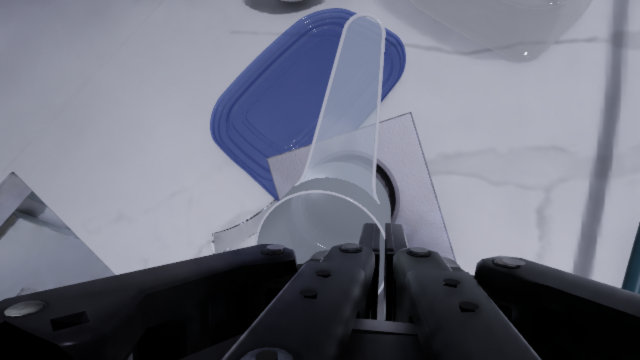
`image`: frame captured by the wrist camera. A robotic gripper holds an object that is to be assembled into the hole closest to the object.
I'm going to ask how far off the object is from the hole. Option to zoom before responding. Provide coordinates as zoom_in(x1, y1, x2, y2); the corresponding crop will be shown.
zoom_in(260, 140, 450, 330)
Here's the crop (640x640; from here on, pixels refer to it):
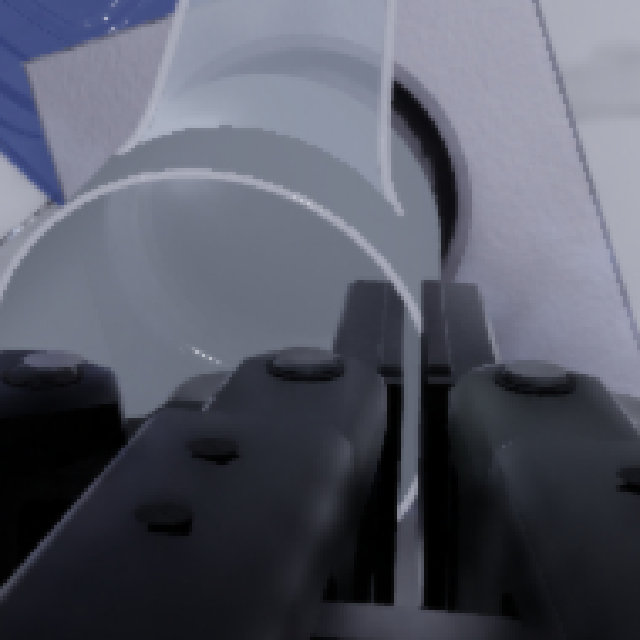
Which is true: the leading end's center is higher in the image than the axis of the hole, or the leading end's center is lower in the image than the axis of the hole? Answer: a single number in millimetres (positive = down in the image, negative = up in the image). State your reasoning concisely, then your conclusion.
Leading end at (271, 232), hole at (300, 202)
Gap along the axis ≈ 22.0 mm
Pushed straight in, it lands at (292, 212)
Its miss has a component of 10.7 px down in the image
Scale that way ≈ 6.58 px/mm
Offset = 10.7 / 6.58 = 1.6 mm
Answer: 1.6
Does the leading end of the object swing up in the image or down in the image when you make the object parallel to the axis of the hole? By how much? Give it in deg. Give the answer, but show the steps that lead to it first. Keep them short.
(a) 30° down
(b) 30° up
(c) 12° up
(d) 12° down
Leading end at (271, 232)
30 mm back along its center line: (233, 322)
If it were straight, that would be at (231, 267)
The difference has a component of 55.8 px down in the image
At about 8.73 px/mm, that's 55.8 / 8.73 = 6.4 mm
Its back end leans asin(6.4 / 30) = 12° that way, so its leading end points up in the image
Answer: d
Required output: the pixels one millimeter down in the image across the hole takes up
6.6
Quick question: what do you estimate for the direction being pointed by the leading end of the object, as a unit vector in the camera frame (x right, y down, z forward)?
[0.19, -0.27, 0.94]
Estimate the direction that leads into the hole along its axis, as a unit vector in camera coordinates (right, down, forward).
[0.20, -0.06, 0.98]
